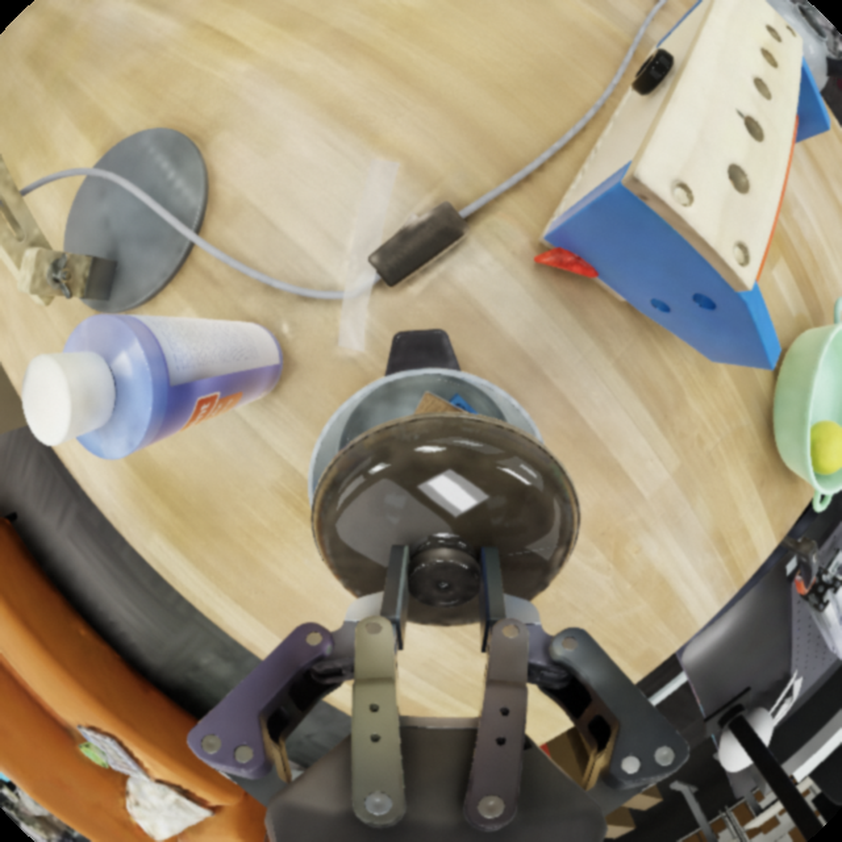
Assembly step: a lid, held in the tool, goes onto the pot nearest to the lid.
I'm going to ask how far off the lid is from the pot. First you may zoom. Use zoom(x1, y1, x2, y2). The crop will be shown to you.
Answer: zoom(270, 250, 720, 700)
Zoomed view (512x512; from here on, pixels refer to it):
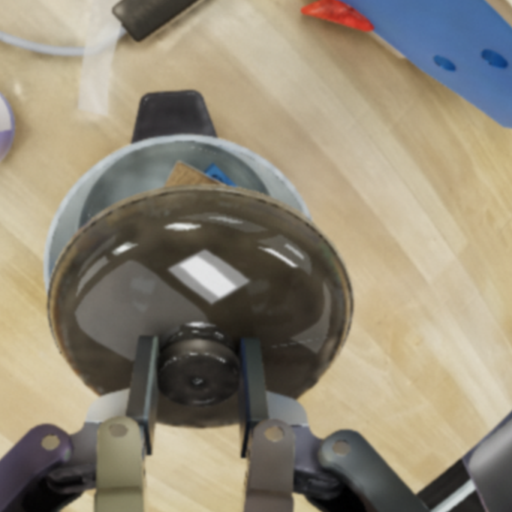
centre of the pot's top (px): (183, 278)
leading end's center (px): (200, 325)
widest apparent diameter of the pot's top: 278 px
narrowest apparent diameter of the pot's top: 257 px
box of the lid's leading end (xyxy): [50, 182, 352, 417]
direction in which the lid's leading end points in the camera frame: [0.06, -0.41, 0.91]
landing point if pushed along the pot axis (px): (197, 303)
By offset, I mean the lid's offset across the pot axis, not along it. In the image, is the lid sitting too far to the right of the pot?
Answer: Yes
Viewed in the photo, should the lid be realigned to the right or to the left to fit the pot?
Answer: Left
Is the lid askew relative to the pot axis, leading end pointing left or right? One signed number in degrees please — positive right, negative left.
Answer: 6
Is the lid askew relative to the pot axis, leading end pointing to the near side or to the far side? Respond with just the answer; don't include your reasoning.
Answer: near side
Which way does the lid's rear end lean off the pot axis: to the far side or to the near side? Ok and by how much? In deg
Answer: far side, 12 degrees
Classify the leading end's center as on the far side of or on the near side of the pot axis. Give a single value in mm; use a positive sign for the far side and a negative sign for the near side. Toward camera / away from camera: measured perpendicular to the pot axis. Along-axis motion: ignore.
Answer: 13.2
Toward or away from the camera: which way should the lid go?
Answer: Toward the camera
